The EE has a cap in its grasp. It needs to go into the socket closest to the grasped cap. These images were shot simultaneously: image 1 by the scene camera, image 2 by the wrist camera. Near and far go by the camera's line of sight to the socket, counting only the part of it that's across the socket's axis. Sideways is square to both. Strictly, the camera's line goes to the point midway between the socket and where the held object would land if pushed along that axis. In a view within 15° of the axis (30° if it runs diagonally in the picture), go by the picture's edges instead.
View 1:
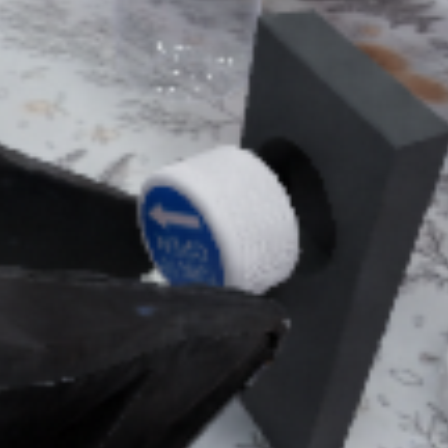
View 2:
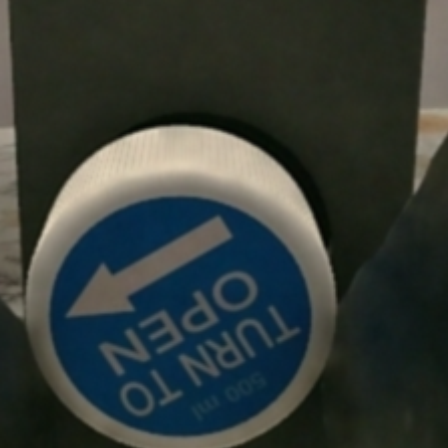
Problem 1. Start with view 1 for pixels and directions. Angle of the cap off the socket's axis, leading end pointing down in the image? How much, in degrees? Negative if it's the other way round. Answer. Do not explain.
-7
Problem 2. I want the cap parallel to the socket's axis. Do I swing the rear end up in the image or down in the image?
up
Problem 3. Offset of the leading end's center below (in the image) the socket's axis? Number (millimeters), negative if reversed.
-1
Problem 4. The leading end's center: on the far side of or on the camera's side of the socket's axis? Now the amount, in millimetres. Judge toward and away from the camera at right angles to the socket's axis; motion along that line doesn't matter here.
1 mm to the camera's side
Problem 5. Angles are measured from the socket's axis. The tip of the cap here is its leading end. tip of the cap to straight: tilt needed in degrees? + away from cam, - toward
-7°
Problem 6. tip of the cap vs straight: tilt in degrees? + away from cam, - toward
+7°
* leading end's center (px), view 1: [248, 214]
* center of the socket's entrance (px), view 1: [291, 207]
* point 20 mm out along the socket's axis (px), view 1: [202, 237]
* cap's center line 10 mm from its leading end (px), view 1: [206, 234]
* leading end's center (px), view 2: [180, 257]
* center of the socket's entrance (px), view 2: [197, 239]
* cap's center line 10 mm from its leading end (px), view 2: [179, 295]
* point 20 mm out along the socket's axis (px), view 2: [166, 312]
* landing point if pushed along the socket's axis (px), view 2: [195, 225]
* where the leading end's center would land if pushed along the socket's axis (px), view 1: [291, 200]
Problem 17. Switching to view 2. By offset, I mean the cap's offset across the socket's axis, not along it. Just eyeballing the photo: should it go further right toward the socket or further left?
It should go further right.
